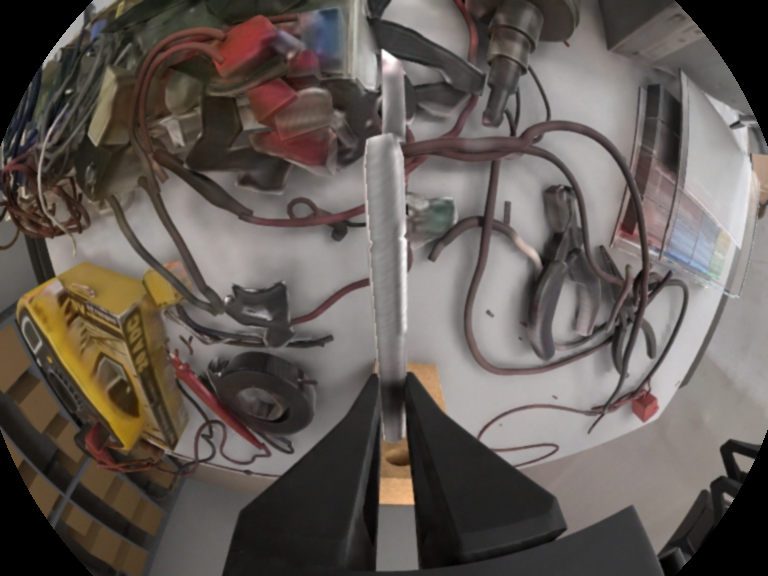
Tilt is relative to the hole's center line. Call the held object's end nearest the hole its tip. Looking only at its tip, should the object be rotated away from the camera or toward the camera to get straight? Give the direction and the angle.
Toward the camera, 8°
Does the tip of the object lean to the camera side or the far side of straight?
It leans to the far side, by 8°.
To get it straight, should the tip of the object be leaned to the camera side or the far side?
Lean it 8° to the camera side.
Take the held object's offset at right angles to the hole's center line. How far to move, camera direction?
7 mm toward the camera.
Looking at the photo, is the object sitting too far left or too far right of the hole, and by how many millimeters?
Too far left, 6 mm
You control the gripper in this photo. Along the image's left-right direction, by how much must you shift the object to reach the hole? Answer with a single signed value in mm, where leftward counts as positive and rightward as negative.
-6 mm
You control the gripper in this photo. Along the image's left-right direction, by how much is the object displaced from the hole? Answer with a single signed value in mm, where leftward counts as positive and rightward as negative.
+6 mm
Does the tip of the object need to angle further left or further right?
Further left
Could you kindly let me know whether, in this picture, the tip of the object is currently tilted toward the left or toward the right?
The tip is tilted toward the right.
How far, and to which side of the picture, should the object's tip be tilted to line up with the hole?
9° to the left
